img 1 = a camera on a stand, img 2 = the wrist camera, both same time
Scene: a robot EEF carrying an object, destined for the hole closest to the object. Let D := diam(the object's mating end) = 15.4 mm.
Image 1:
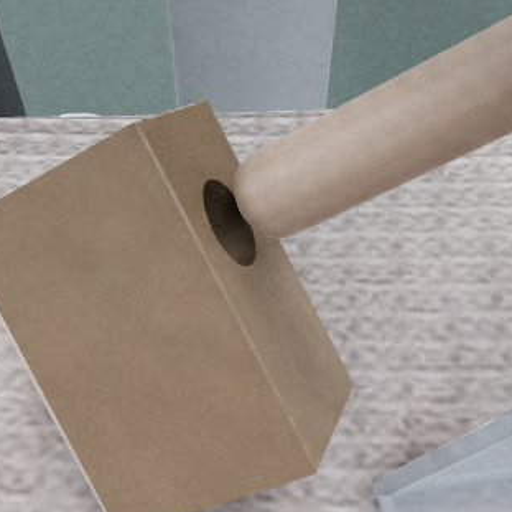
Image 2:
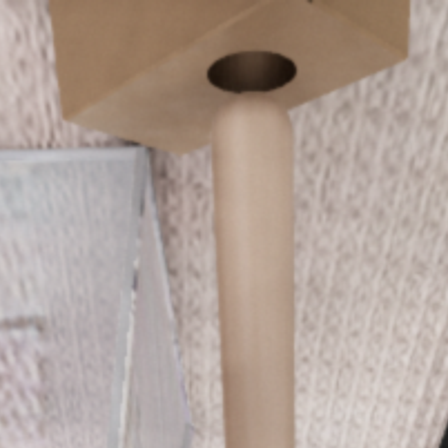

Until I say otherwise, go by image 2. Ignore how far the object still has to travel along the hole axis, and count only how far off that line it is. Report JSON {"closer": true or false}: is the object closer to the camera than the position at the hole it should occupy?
{"closer": true}
